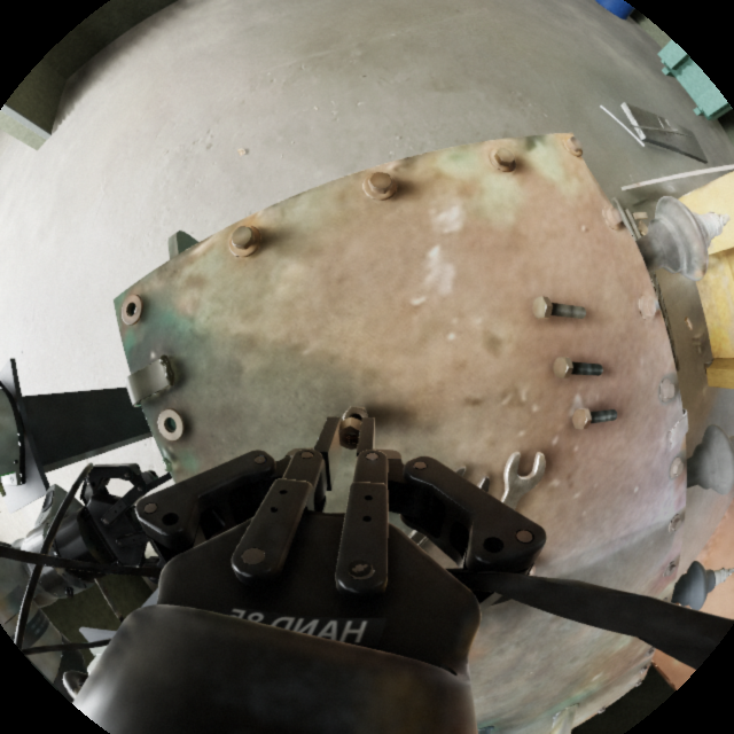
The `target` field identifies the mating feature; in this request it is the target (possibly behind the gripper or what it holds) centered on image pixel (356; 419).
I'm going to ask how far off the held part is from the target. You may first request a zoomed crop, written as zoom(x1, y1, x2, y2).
zoom(300, 360, 420, 480)
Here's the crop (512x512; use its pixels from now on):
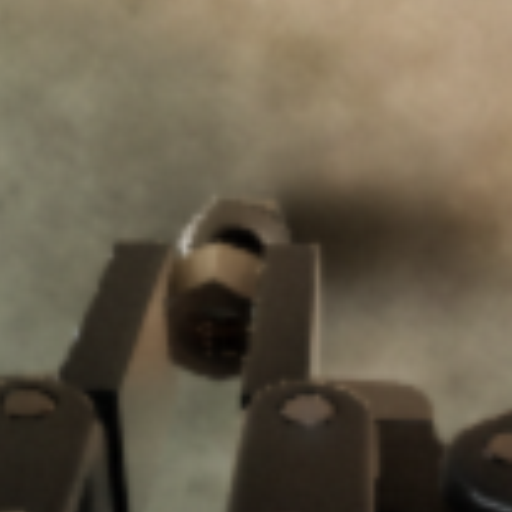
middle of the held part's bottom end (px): [222, 291]
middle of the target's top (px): [238, 253]
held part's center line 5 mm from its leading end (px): [218, 316]
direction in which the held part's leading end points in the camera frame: [0.06, -0.45, 0.89]

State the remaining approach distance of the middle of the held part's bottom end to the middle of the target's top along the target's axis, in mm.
Unclear when looking along the axis: roughly 12 to 31 mm. A side view would help.
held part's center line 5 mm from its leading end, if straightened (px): [221, 299]
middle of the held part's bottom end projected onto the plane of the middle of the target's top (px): [224, 265]

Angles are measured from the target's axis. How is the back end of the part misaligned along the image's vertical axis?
Tilted down

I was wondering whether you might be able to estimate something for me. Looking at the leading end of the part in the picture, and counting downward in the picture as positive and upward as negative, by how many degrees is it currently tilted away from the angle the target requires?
-27°

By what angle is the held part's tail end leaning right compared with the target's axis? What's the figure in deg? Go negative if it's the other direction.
-5

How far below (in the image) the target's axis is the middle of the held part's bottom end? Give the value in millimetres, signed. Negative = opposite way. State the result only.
1.7

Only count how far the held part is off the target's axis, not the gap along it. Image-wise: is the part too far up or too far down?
Too far down
